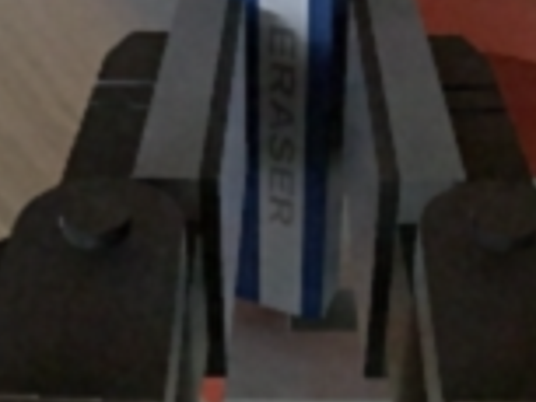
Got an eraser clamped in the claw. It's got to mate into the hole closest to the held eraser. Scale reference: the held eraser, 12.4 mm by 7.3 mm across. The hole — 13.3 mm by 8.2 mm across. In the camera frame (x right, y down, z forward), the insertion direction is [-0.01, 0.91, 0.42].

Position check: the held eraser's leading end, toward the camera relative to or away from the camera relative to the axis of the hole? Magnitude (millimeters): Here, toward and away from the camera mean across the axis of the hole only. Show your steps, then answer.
Leading end at (284, 292), hole at (340, 309)
Gap along the axis ≈ 2.6 mm
Pushed straight in, it lands at (284, 306)
Its miss has a component of 1.0 px away from the camera
Scale that way ≈ 5.18 px/mm
Offset = 1.0 / 5.18 = 0.2 mm
Final answer: away, 0.2 mm
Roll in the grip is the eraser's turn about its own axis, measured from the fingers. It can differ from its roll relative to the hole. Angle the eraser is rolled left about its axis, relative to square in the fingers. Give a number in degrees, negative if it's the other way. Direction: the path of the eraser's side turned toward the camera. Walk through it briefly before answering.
Across its leading end, its midline runs from (240, 279) to (330, 304)
Square in the fingers, that would run from (235, 291) to (333, 292)
So it's rolled about 22° left
Final answer: 22
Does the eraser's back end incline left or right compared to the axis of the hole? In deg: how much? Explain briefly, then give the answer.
Leading end at (284, 292)
30 mm back along its center line: (287, 96)
If it were straight, that would be at (286, 90)
The difference has a component of 1.2 px right
At about 9.01 px/mm, that's 1.2 / 9.01 = 0.1 mm
Its back end leans asin(0.1 / 30) = 0° that way
Final answer: 0°
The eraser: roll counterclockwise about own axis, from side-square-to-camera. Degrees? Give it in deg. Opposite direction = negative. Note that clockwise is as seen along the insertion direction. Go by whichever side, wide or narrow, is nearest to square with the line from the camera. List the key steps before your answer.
Across its leading end, its midline runs from (240, 279) to (330, 304)
Square to the camera, that would run from (235, 291) to (333, 292)
So it's rolled about 22° clockwise
Final answer: -22
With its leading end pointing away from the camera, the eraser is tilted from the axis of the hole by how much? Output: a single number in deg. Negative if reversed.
2
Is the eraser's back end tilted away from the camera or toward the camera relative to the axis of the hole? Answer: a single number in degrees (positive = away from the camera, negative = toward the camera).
-2
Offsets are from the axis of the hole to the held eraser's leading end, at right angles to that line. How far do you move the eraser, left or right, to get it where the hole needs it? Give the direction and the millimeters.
7.2 mm right
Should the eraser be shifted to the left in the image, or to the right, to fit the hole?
It should be shifted to the right.
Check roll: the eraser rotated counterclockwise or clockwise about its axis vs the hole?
clockwise
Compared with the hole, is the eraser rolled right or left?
left
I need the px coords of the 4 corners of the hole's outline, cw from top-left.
(288, 288), (389, 288), (393, 331), (288, 330)
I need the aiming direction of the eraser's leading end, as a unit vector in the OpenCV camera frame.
[-0.01, 0.89, 0.45]
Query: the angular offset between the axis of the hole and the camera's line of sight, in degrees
47°
